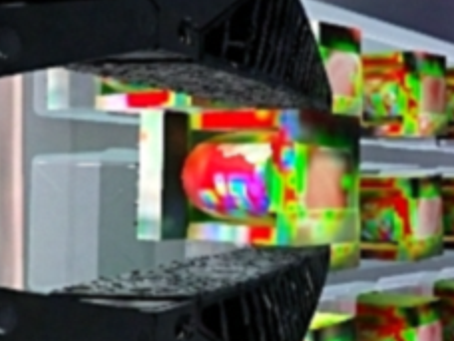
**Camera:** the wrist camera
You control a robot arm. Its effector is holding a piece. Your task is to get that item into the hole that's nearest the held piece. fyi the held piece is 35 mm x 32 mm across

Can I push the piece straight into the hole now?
Not yet. Swing the piece's rear end 3 degrees farther from the camera, pivoting on its leading end. Move the piece 13.4 mm down in the image and 2.2 mm farther from the camera. Then slide it straight in.

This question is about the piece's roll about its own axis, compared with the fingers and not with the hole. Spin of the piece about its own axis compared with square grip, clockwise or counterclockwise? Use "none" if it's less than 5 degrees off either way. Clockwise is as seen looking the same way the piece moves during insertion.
none

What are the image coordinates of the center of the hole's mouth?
(170, 223)

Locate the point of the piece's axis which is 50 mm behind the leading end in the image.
(323, 178)

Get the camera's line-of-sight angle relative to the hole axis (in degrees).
37 degrees

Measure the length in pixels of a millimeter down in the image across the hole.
3.6

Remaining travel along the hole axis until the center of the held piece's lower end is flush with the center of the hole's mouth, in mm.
10.2 mm

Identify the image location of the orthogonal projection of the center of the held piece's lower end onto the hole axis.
(195, 224)

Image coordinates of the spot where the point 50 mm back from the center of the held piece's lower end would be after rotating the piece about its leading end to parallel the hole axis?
(332, 175)

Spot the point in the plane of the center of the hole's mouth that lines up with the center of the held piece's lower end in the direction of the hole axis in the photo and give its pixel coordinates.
(165, 175)
